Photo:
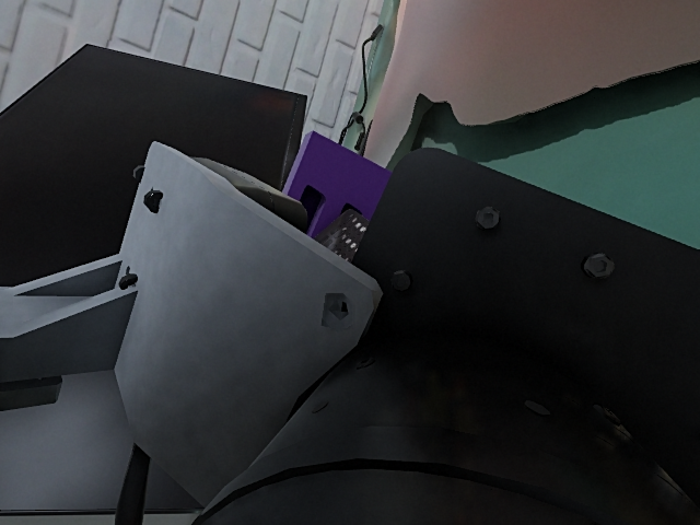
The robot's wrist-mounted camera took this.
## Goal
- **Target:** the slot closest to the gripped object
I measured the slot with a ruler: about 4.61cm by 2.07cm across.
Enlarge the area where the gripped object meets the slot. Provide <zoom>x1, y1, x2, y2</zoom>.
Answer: <zoom>280, 190, 390, 300</zoom>
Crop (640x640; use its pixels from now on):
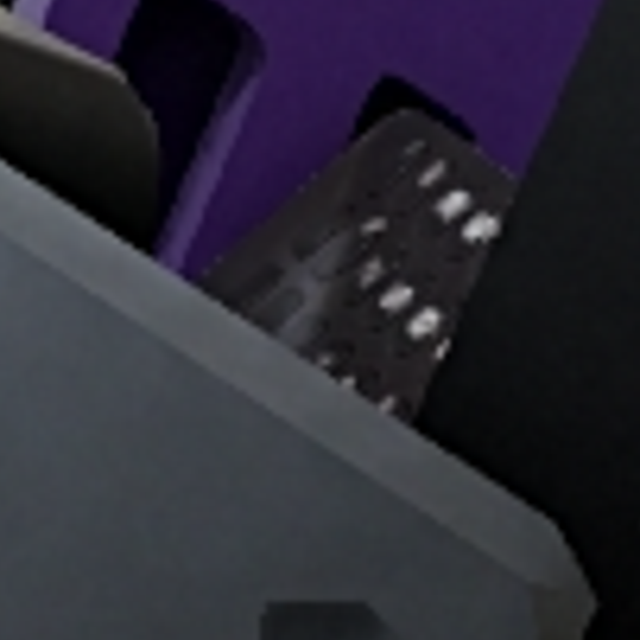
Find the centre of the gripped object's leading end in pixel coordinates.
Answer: (319, 239)
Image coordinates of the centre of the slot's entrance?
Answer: (377, 236)
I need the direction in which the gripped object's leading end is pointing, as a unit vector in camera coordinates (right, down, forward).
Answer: [-0.40, -0.42, 0.82]
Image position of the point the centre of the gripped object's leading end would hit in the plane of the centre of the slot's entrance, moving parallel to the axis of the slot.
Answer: (311, 231)
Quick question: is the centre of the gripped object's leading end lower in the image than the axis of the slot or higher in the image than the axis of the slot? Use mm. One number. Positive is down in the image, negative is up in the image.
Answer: -1
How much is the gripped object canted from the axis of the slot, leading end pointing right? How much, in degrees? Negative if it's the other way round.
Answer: -8
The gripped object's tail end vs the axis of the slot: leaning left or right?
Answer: right
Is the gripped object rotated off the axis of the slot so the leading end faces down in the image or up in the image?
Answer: up
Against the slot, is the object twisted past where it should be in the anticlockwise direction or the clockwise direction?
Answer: clockwise
